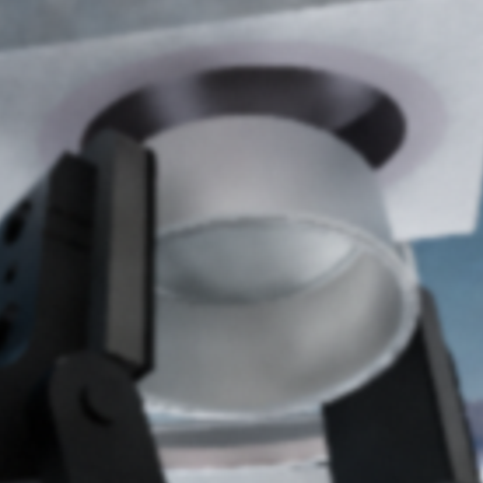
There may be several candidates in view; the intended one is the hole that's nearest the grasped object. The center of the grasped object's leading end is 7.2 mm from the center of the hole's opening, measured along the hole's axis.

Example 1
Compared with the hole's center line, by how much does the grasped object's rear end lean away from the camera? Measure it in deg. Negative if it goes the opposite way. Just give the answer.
-18.6
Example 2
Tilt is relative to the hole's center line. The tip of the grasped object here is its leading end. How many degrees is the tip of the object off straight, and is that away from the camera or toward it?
18.6°, away from the camera
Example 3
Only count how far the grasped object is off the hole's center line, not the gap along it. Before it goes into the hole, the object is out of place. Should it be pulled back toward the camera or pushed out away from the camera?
Pulled back
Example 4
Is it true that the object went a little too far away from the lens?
Yes
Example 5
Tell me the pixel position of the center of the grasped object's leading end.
(236, 217)
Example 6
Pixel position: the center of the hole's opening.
(244, 147)
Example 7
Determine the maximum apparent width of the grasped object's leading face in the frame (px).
295
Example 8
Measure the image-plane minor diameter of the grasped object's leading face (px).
191
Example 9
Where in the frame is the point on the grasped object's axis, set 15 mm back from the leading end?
(243, 294)
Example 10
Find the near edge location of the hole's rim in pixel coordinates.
(238, 66)
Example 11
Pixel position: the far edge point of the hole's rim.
(247, 208)
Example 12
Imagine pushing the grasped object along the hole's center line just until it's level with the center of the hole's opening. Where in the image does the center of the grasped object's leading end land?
(233, 176)
